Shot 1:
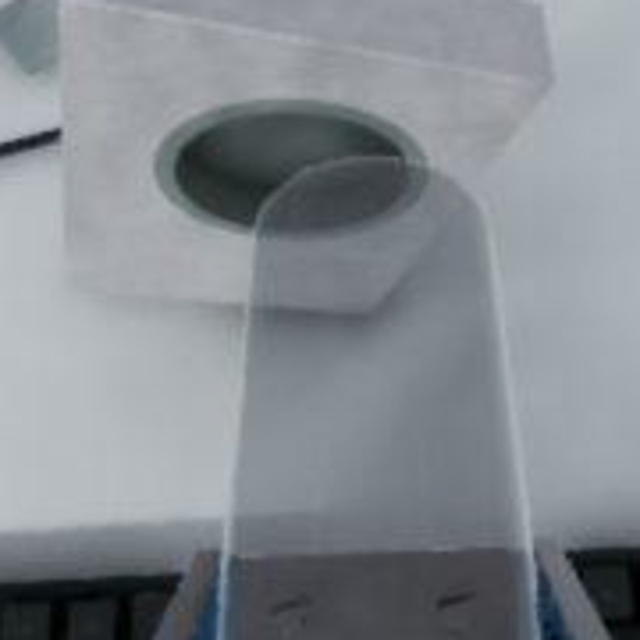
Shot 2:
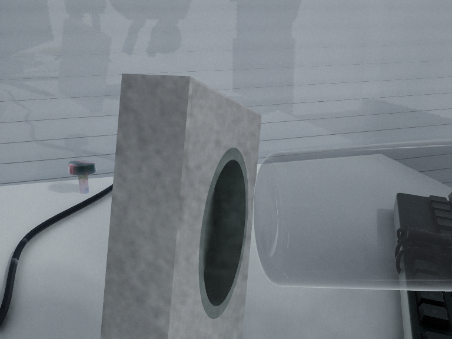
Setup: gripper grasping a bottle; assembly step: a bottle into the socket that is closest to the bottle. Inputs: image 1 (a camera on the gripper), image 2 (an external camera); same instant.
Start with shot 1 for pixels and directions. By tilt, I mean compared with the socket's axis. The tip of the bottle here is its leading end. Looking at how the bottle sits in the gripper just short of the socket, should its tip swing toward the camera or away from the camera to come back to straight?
Its tip should swing 8.8° toward the camera.

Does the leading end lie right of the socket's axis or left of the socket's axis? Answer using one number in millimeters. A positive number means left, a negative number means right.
-21

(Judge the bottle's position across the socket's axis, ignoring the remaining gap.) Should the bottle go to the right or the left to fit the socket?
It should go to the left.
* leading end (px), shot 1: [373, 223]
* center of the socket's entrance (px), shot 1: [293, 179]
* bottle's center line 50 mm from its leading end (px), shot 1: [375, 397]
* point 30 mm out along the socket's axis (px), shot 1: [291, 280]
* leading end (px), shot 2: [268, 218]
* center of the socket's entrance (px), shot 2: [227, 231]
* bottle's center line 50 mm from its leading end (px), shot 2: [379, 215]
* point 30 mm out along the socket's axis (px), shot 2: [295, 240]
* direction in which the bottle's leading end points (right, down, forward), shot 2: [-0.94, 0.06, 0.33]
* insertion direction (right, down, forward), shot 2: [-0.96, -0.09, 0.28]
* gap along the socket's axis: 14 mm
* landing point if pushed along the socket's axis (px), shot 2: [240, 215]
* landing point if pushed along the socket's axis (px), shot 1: [371, 178]

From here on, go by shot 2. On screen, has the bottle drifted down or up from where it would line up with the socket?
Up
